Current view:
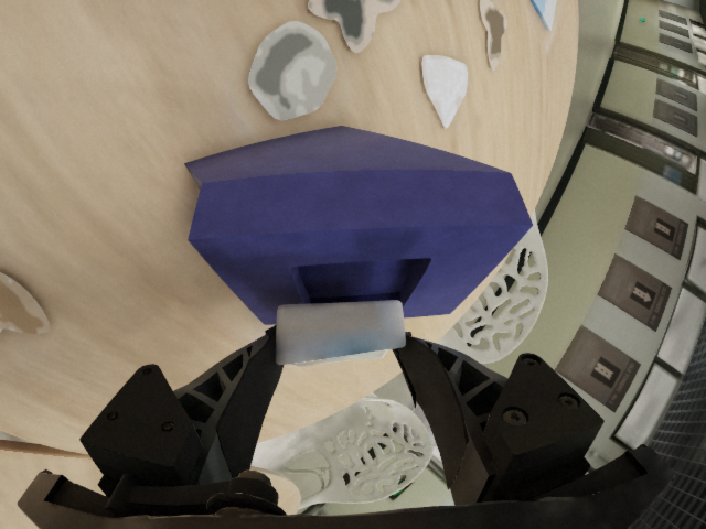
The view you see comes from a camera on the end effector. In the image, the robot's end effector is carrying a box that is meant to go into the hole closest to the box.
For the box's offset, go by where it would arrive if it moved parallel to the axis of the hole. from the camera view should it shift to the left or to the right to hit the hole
to the right
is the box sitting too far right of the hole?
no
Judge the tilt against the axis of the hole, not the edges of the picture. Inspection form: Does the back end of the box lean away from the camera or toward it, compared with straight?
The back end leans 4° away from the camera.
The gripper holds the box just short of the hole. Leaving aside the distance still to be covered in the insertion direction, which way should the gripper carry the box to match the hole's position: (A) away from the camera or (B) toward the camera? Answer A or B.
B
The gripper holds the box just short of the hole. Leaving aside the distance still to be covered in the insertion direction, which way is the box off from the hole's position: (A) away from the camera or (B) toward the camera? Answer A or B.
A
